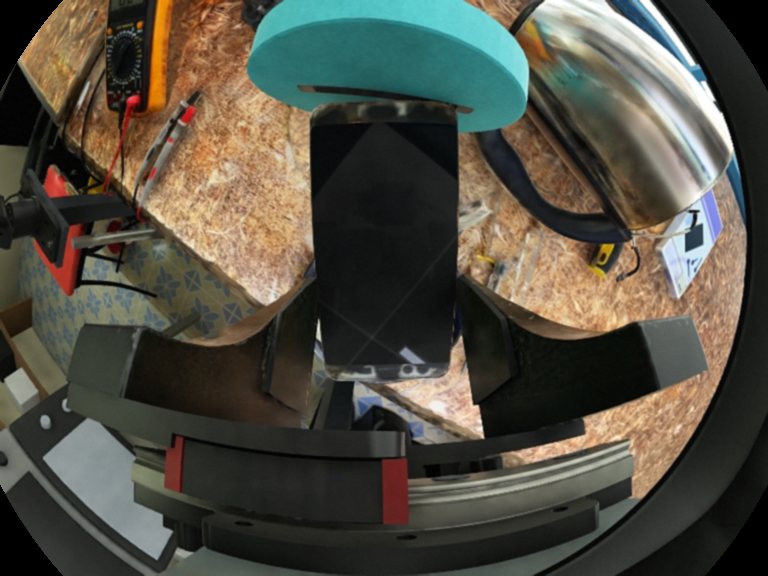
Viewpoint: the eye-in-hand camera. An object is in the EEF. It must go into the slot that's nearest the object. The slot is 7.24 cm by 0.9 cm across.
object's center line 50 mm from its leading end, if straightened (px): [368, 199]

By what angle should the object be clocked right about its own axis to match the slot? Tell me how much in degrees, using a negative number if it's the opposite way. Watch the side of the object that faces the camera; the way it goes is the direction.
-1

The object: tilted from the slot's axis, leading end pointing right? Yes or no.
no

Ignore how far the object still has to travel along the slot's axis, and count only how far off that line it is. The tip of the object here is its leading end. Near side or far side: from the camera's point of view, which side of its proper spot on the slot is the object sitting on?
Near side

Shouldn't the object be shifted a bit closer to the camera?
No
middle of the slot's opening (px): [384, 95]
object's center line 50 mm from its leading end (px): [385, 200]
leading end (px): [383, 102]
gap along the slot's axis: 5 mm
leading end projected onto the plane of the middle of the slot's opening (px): [385, 93]
